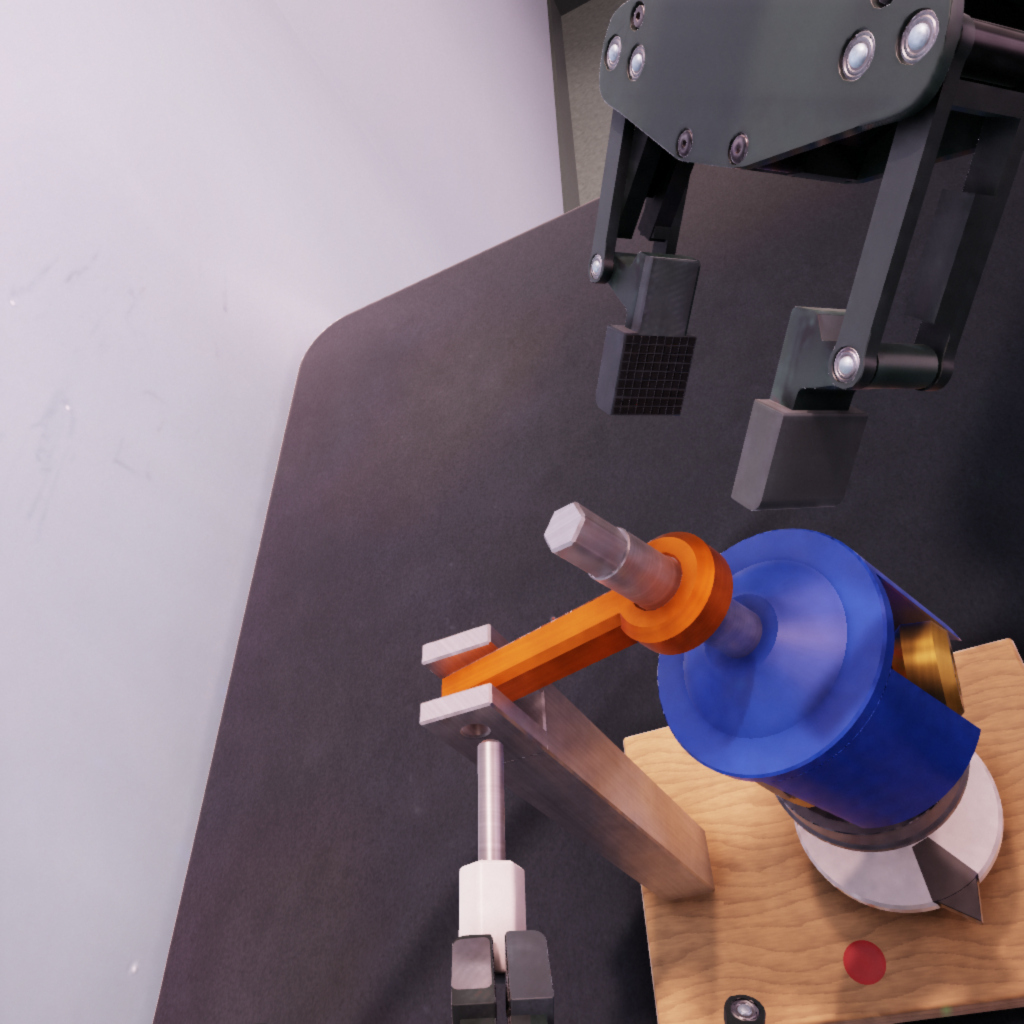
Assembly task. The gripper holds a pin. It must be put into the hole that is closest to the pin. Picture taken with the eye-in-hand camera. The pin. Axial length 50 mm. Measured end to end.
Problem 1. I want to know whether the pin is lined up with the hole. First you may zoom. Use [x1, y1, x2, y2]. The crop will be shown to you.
[400, 660, 620, 880]
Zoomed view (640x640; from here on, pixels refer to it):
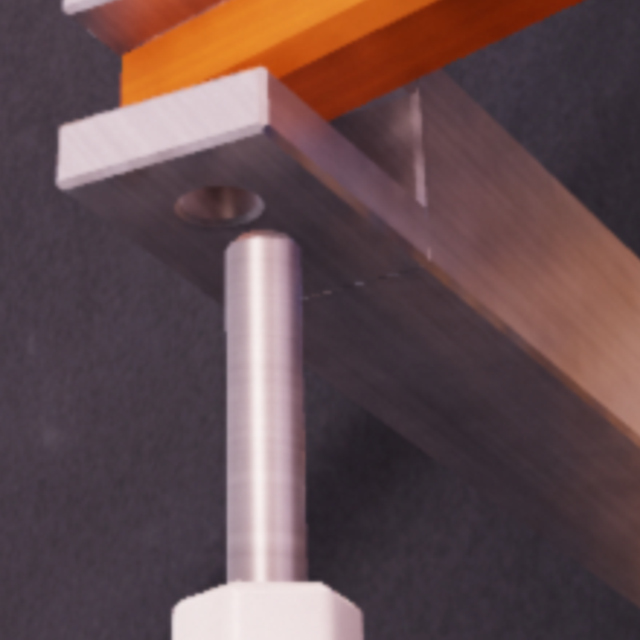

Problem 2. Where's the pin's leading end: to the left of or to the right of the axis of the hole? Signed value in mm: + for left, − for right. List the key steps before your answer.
Leading end at (263, 240), hole at (219, 205)
Gap along the axis ≈ 5.2 mm
Pushed straight in, it lands at (262, 181)
Its miss has a component of 43.0 px right
Scale that way ≈ 12.05 px/mm
Offset = 43.0 / 12.05 = 3.6 mm
Answer: -3.6

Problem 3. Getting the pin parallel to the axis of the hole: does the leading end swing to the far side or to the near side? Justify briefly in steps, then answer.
Leading end at (263, 240)
20 mm back along its center line: (266, 491)
If it were straight, that would be at (266, 485)
The difference has a component of 7.5 px to the far side
At about 4.82 px/mm, that's 7.5 / 4.82 = 1.6 mm
Its rear end leans asin(1.6 / 20) = 5° that way, so its leading end points to the near side
Answer: far side

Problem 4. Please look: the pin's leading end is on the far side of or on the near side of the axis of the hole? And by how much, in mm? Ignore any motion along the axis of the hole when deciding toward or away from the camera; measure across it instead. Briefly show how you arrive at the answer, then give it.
Leading end at (263, 240), hole at (219, 205)
Gap along the axis ≈ 5.2 mm
Pushed straight in, it lands at (262, 181)
Its miss has a component of 22.8 px to the near side
Scale that way ≈ 5.49 px/mm
Offset = 22.8 / 5.49 = 4.2 mm
Answer: 4.2 mm to the near side
